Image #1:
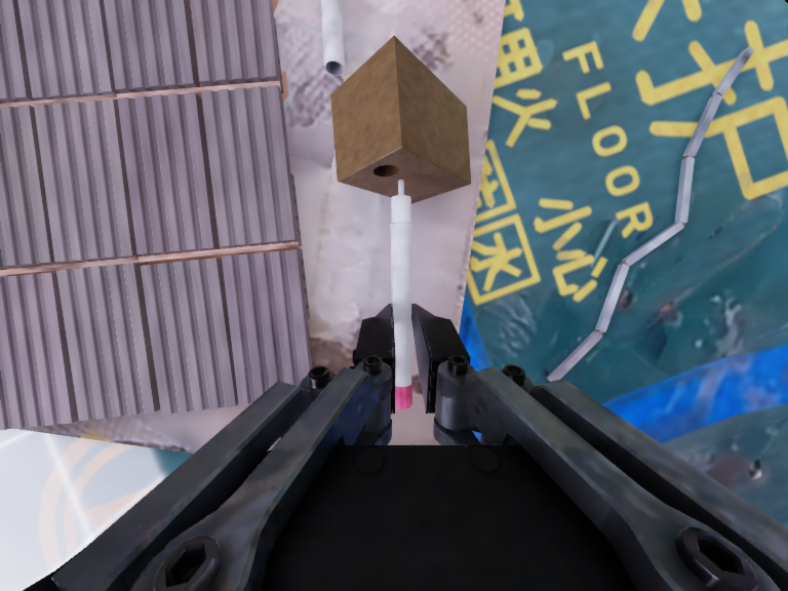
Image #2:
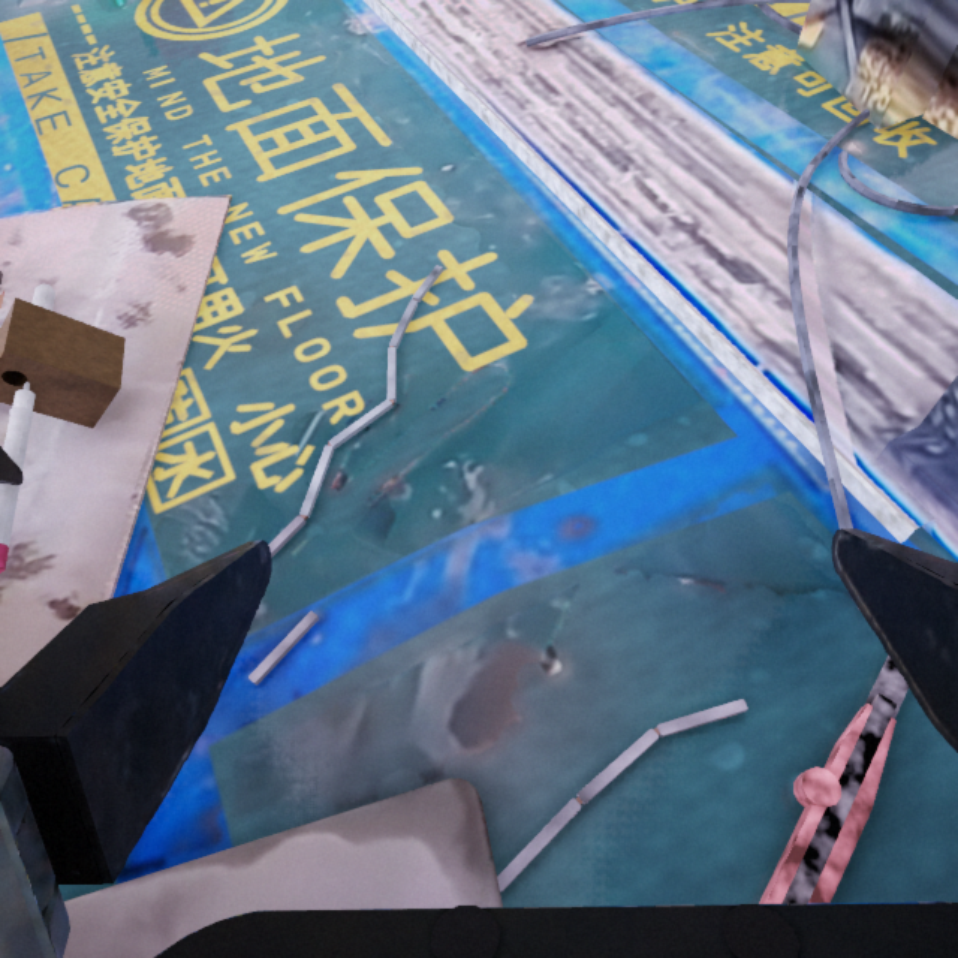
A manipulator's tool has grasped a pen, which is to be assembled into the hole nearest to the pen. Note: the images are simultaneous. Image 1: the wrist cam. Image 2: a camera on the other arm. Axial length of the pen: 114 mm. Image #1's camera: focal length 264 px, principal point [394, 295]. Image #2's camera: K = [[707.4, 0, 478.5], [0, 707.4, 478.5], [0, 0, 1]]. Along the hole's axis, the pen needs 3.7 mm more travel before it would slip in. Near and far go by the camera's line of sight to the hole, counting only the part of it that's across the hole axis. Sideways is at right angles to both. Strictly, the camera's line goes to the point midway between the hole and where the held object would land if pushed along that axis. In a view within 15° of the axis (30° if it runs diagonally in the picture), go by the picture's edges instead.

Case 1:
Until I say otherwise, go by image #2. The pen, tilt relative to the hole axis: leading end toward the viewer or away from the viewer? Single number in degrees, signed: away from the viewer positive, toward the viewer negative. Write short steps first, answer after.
Leading end at [27, 382]
50 mm back along its center line: [13, 457]
If it were straight, that would be at [14, 452]
The difference has a component of 5.8 px away from the viewer
At about 1.13 px/mm, that's 5.8 / 1.13 = 5.1 mm
Its rear end leans asin(5.1 / 50) = 6° that way, so its leading end points toward the viewer
=> -6
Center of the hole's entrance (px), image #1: [386, 171]
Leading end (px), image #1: [401, 179]
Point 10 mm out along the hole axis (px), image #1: [387, 192]
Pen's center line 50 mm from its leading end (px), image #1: [401, 283]
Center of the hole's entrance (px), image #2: [14, 378]
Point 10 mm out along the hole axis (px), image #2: [11, 391]
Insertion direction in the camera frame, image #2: [-0.21, -0.81, 0.55]
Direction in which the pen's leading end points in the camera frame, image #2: [-0.15, -0.86, 0.48]
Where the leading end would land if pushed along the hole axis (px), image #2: [28, 377]
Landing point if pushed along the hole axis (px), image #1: [400, 171]
